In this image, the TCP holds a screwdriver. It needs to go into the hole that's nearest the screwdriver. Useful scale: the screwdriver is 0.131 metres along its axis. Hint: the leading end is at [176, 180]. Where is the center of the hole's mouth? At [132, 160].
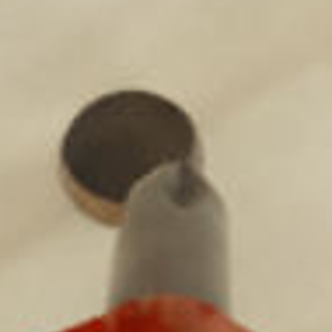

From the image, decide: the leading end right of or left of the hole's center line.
right

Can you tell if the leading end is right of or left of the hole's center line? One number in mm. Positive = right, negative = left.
3.7

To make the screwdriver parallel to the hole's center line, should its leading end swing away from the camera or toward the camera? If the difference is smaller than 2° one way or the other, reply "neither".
away

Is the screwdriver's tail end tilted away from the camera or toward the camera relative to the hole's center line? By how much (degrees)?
away, 3°
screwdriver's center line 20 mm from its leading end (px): [171, 263]
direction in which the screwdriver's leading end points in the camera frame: [0.08, -0.30, 0.95]
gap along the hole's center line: 8.9 mm
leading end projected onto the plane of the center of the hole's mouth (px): [168, 156]
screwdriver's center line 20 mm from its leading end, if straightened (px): [196, 243]
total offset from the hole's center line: 3.8 mm
